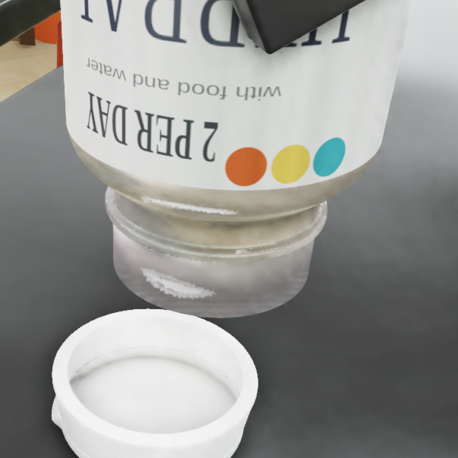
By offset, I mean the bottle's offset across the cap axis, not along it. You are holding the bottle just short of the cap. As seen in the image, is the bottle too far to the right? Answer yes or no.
Yes

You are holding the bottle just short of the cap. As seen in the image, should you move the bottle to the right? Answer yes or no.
No

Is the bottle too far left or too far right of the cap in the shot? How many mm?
Right, 8 mm

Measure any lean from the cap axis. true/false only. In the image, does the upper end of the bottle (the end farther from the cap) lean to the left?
true

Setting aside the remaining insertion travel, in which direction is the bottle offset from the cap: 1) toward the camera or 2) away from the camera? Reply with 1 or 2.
2

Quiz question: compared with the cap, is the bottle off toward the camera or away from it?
Away from it

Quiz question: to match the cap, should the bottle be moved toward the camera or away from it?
Toward it
